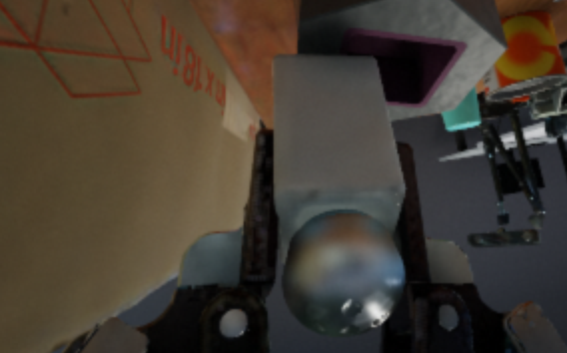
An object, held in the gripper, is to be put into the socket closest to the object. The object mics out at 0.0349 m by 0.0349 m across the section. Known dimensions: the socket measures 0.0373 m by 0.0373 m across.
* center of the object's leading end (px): (323, 97)
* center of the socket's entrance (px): (391, 74)
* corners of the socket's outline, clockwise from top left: (352, 33), (459, 46), (420, 104), (335, 96)
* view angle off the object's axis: 33.5°
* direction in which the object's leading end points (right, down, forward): [-0.12, -0.63, 0.77]
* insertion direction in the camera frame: [-0.01, -0.89, 0.46]
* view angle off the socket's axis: 53.0°
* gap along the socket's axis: 10.5 mm
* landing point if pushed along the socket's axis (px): (324, 74)
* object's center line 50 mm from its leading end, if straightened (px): (319, 238)

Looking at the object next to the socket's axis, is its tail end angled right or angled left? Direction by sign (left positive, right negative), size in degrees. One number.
-7.2

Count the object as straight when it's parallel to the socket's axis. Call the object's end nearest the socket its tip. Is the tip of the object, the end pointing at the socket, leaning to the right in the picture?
No

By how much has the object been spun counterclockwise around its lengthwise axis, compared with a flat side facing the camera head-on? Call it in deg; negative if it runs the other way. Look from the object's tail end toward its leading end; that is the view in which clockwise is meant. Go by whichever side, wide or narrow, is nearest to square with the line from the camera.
-7.4

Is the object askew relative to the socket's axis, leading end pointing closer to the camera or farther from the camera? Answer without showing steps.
farther

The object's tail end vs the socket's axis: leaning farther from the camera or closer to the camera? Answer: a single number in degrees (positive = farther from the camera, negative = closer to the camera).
-22.7

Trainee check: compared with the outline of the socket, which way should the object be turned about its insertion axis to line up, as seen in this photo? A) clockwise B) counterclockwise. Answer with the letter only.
A

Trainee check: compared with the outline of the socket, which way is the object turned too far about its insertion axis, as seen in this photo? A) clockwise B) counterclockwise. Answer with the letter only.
B

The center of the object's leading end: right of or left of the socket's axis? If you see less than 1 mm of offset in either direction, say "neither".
left

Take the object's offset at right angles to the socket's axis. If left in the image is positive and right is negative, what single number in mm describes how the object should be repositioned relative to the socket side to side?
-25.3 mm
